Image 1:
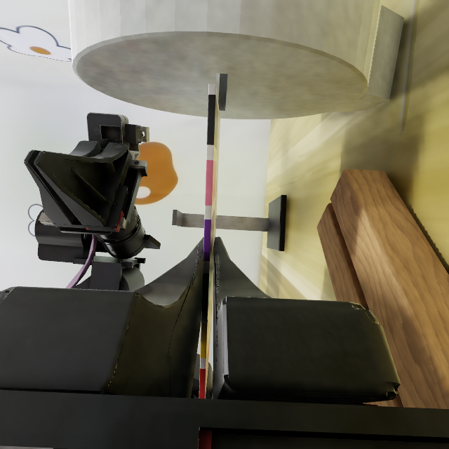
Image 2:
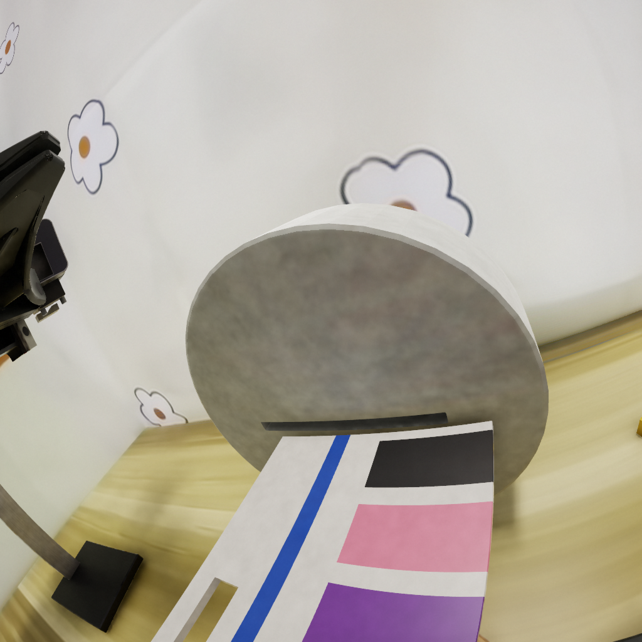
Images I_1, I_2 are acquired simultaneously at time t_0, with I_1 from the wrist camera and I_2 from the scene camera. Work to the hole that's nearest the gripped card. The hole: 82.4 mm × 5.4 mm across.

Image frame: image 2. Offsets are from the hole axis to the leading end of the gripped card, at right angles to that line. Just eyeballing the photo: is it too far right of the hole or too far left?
It's too far right.
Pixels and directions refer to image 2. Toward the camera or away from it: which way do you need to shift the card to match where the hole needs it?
Away
